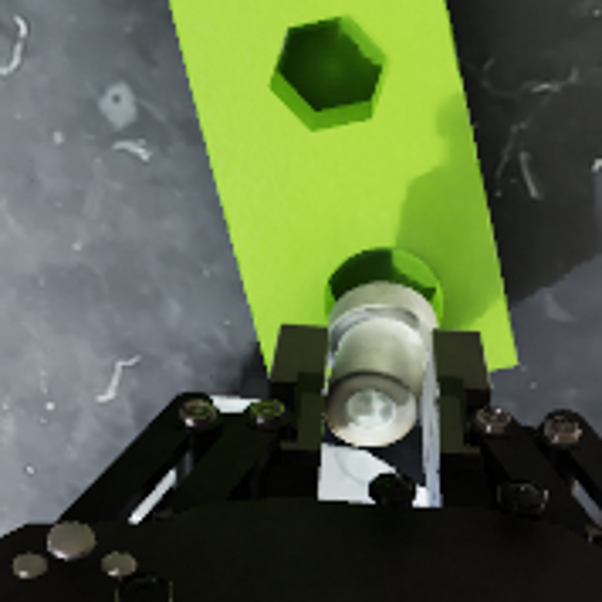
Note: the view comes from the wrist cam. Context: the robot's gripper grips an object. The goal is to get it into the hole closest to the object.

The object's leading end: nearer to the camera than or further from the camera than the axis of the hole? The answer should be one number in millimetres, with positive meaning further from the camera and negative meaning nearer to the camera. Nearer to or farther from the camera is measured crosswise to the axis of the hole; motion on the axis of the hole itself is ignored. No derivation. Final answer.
2

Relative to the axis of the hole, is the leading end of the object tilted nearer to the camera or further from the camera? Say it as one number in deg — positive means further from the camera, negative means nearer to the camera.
-10
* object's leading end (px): [382, 328]
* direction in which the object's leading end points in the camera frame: [-0.01, -0.41, 0.91]
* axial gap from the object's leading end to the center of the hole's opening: 7 mm
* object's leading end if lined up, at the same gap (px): [384, 320]
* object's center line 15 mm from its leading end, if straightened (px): [383, 363]
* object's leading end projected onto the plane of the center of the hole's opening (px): [382, 313]
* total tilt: 10°
